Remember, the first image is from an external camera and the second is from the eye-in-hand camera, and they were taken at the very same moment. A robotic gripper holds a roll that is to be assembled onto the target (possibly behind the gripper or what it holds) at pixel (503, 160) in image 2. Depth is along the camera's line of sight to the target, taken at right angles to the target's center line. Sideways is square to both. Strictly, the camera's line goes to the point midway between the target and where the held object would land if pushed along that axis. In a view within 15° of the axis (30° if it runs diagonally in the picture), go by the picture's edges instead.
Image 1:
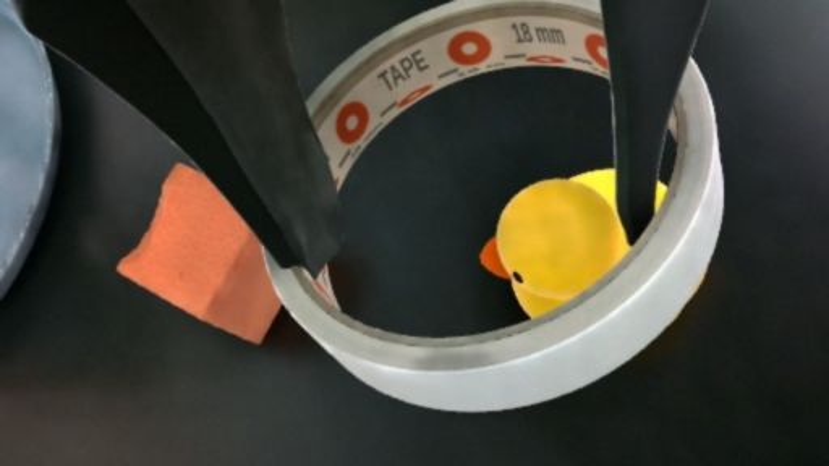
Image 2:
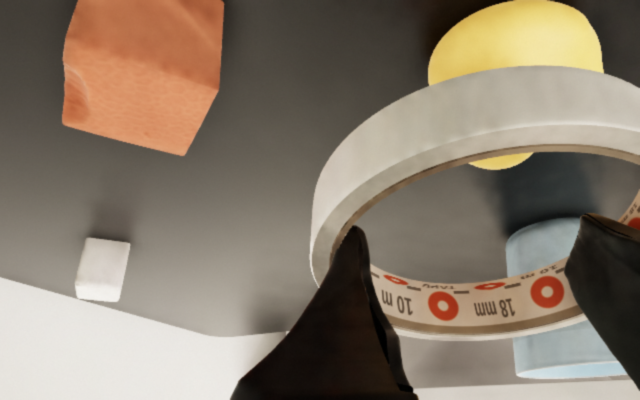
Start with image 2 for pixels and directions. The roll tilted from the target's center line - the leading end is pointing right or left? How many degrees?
Left, 3°
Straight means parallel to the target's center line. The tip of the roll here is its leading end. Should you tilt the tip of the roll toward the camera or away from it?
toward
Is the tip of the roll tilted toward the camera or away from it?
away
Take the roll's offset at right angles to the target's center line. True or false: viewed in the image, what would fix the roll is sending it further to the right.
True
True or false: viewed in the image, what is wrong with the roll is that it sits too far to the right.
False
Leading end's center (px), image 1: (492, 206)
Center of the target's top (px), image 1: (548, 219)
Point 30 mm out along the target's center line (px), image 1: (519, 164)
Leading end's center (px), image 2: (478, 209)
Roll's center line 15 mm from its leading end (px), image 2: (491, 257)
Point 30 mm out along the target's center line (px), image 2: (528, 262)
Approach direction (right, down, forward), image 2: [-0.02, -0.89, 0.46]
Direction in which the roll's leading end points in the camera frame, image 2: [0.03, -0.76, 0.65]
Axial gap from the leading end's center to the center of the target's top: 1.46 cm
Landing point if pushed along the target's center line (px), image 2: (469, 163)
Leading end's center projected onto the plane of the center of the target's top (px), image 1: (508, 230)
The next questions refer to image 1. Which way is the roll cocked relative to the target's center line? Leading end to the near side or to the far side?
Near side
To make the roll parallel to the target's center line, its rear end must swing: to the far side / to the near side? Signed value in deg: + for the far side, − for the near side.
-13
